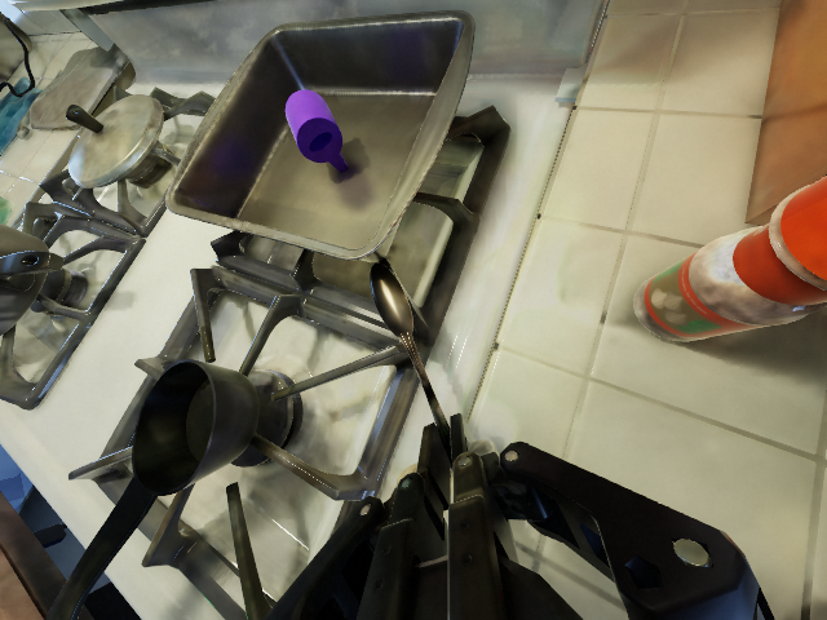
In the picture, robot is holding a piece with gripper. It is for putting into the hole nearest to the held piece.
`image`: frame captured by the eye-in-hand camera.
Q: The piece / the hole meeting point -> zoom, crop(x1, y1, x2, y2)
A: crop(180, 60, 510, 390)
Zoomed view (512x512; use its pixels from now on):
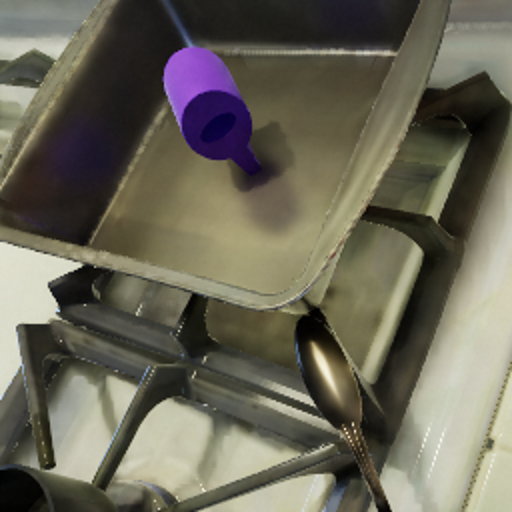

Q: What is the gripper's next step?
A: Swing the piece's rear end 3° toward the camera, pivoting on its leading end. Shift the piece 11 mm toward the camera. Then slide it straight in.
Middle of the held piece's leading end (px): [302, 316]
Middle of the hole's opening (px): [218, 127]
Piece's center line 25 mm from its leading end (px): [322, 363]
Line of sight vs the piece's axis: 61°
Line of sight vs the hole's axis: 34°
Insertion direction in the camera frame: [-0.40, -0.85, 0.34]
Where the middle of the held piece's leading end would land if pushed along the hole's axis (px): [226, 146]
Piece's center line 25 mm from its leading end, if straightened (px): [322, 361]
